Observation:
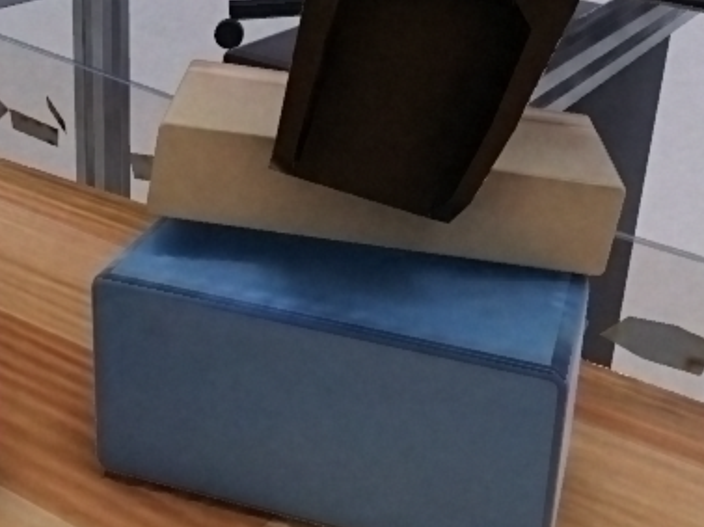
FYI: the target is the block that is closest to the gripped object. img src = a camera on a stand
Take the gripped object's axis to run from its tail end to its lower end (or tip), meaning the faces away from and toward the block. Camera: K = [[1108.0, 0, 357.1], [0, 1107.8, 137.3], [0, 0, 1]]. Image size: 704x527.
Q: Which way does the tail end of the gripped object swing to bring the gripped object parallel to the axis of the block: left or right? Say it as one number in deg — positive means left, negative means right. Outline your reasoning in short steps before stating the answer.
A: Lower end at (376, 204)
10 mm back along its center line: (387, 138)
If it were straight, that would be at (381, 137)
The difference has a component of 5.7 px right
At about 7.36 px/mm, that's 5.7 / 7.36 = 0.8 mm
Its tail end leans asin(0.8 / 10) = 5° that way, so its lower end points left
=> 5
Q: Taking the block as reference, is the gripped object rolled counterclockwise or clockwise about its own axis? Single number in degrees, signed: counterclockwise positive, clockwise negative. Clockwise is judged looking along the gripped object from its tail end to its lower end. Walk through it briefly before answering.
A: Across its lower end, its midline runs from (162, 174) to (586, 233)
Matched to the block, that would run from (179, 152) to (589, 259)
So it's rolled about 16° counterclockwise
=> 16
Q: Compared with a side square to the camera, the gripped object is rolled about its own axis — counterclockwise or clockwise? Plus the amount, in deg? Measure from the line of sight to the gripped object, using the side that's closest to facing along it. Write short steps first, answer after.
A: Across its lower end, its midline runs from (162, 174) to (586, 233)
Square to the camera, that would run from (165, 167) to (588, 240)
So it's rolled about 4° counterclockwise
=> Counterclockwise, 4°
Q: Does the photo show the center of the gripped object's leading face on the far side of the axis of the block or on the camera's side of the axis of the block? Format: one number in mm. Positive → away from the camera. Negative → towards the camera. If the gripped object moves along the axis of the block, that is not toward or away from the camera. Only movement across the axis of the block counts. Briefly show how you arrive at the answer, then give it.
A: Lower end at (376, 204), block at (348, 270)
Gap along the axis ≈ 3.5 mm
Pushed straight on, it lands at (374, 227)
Its miss has a component of 45.6 px away from the camera
Scale that way ≈ 3.38 px/mm
Offset = 45.6 / 3.38 = 13.5 mm
=> 13.5
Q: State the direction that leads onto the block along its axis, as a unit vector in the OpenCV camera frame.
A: [-0.07, 0.93, 0.36]
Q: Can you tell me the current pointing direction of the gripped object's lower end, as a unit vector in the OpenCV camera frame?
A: [-0.15, 0.92, 0.37]
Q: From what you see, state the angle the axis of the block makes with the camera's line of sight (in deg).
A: 62°
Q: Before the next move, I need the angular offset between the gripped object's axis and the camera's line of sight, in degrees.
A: 65°
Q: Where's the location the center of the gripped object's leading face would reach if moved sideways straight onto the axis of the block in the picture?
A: (350, 246)
